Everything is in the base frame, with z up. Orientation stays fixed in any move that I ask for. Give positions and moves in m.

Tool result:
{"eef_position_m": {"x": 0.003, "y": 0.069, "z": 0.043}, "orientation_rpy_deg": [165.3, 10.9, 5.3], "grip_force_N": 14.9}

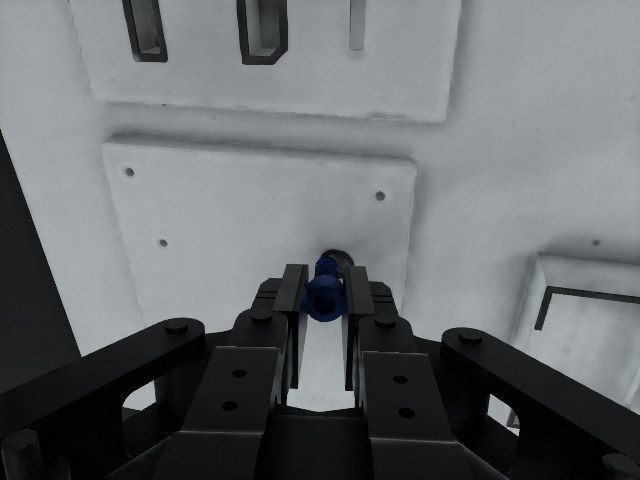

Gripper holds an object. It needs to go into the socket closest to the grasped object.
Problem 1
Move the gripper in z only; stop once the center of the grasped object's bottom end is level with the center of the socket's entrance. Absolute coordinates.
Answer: {"x": 0.003, "y": 0.069, "z": 0.041}

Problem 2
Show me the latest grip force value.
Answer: 14.9 N
